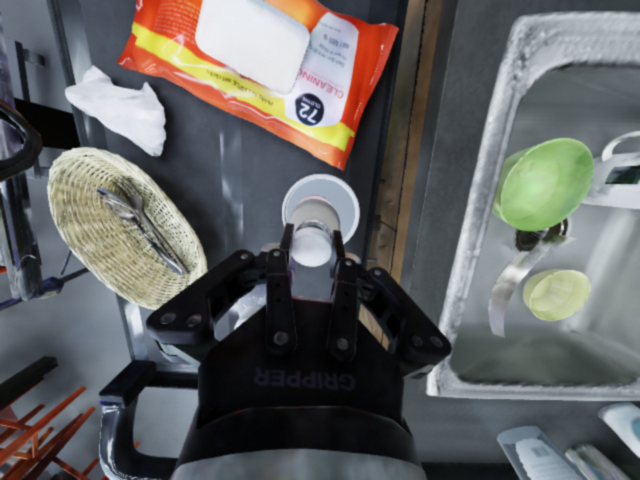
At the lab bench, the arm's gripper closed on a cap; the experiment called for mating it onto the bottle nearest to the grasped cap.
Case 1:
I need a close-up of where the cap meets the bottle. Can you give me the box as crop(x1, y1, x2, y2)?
crop(260, 190, 360, 290)
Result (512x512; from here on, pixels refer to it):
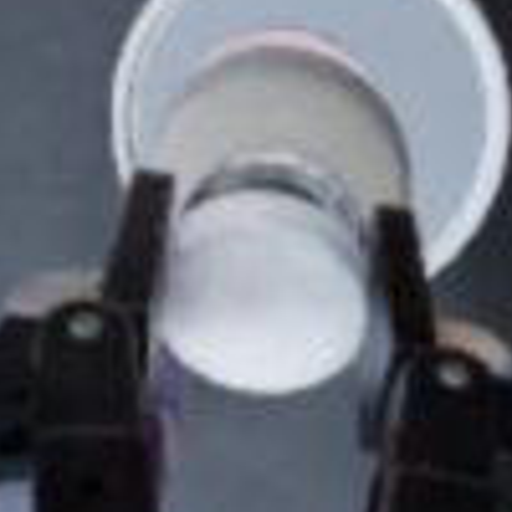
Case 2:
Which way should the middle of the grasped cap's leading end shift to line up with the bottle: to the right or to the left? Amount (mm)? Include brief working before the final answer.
Leading end at [264, 278], bottle at [269, 255]
Gap along the axis ≈ 14.3 mm
Pushed straight on, it lands at [267, 254]
Its miss has a component of 2.7 px to the left
Scale that way ≈ 5.68 px/mm
Offset = 2.7 / 5.68 = 0.5 mm
=> right, 0.5 mm
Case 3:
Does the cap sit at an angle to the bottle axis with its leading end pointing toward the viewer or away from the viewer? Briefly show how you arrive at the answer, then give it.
Leading end at [264, 278]
10 mm back along its center line: [258, 320]
If it were straight, that would be at [261, 298]
The difference has a component of 24.3 px away from the viewer
At about 6.12 px/mm, that's 24.3 / 6.12 = 4.0 mm
Its rear end leans asin(4.0 / 10) = 24° that way, so its leading end points toward the viewer
=> toward
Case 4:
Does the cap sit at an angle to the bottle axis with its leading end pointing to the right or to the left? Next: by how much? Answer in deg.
0 degrees
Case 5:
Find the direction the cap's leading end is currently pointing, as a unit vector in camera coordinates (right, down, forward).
[0.05, -0.64, 0.77]
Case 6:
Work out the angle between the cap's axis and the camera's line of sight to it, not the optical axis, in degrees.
41 degrees
